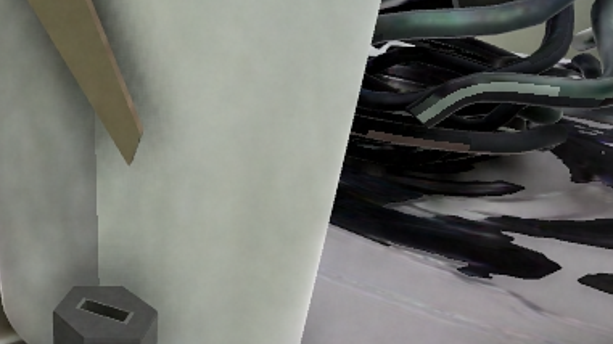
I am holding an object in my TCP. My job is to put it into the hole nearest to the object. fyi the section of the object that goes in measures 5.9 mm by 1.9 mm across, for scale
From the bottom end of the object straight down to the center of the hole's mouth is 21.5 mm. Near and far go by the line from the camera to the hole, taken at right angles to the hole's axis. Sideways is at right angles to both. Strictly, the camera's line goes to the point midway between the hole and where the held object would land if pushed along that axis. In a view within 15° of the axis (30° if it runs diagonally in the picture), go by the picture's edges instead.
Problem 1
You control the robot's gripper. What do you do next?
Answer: Tilt the object's upper end 22° right and 7° toward the camera, pivoting on its bottom. Roll it 4° clockwise, as seen from its upper end. Shift the object 3.9 mm left and 6.6 mm toward the camera. Then slide it straight in.
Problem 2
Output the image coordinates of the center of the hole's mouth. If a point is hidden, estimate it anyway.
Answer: (104, 310)
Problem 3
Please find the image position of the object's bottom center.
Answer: (134, 163)
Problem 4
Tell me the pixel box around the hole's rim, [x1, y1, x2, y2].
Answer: [79, 299, 129, 322]
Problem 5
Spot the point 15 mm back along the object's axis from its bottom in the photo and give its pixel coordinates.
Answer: (93, 70)
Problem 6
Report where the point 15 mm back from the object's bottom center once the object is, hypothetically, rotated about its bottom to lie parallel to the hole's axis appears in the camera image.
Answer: (135, 63)
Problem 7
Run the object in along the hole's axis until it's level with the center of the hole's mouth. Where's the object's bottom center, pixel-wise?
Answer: (131, 288)
